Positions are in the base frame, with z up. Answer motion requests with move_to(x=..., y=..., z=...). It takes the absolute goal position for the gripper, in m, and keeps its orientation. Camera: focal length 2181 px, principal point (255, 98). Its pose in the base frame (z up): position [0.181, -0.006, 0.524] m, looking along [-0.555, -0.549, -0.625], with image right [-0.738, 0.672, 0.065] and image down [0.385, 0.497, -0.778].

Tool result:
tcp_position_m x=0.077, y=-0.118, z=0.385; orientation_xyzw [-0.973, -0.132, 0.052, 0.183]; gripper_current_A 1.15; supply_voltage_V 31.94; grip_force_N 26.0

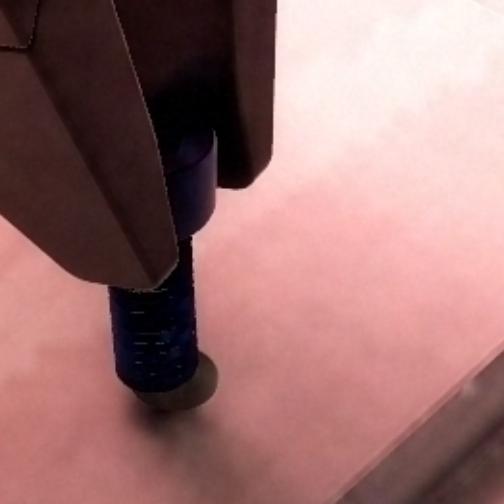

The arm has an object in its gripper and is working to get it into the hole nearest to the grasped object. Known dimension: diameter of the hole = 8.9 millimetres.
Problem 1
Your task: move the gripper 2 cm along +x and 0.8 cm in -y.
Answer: move_to(x=0.097, y=-0.126, z=0.385)
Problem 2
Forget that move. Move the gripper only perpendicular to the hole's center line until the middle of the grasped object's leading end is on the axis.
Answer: move_to(x=0.075, y=-0.118, z=0.385)
